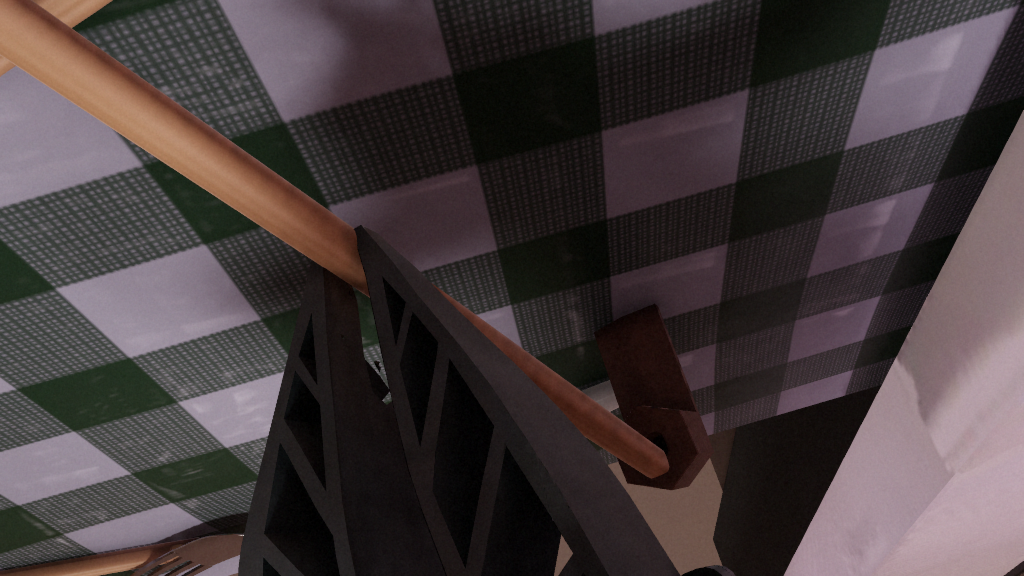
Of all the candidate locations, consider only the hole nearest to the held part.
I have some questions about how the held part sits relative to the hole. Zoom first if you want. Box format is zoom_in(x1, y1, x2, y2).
zoom_in(610, 410, 740, 540)
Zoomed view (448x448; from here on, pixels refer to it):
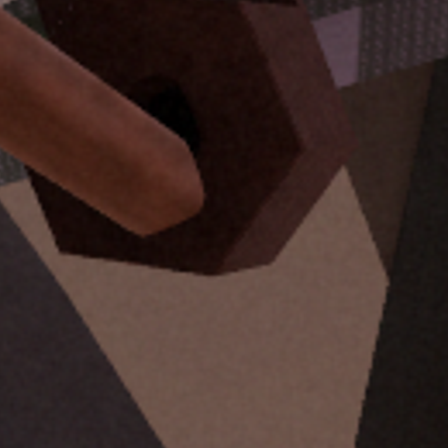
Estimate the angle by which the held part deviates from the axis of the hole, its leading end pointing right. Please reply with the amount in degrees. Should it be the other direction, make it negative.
7
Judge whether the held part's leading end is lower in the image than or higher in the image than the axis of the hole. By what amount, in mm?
Lower, 4.0 mm
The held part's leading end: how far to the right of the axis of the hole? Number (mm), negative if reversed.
3.7
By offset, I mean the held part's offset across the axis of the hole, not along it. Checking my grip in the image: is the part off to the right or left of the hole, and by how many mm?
Right, 3.7 mm
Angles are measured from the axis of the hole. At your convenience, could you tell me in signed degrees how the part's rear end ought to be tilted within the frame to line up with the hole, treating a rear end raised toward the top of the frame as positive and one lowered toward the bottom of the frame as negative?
-15°
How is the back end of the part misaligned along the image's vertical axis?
Tilted up
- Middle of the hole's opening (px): [148, 127]
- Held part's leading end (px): [162, 189]
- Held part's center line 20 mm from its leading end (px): [50, 112]
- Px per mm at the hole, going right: 13.8
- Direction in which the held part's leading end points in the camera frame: [0.47, 0.38, 0.80]
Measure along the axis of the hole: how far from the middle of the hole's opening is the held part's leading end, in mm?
Can't tell exactly from nearly end-on: roughly 2 to 28 mm. A look from the side would settle it.
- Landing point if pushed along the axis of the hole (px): [200, 184]
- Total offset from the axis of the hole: 5.4 mm
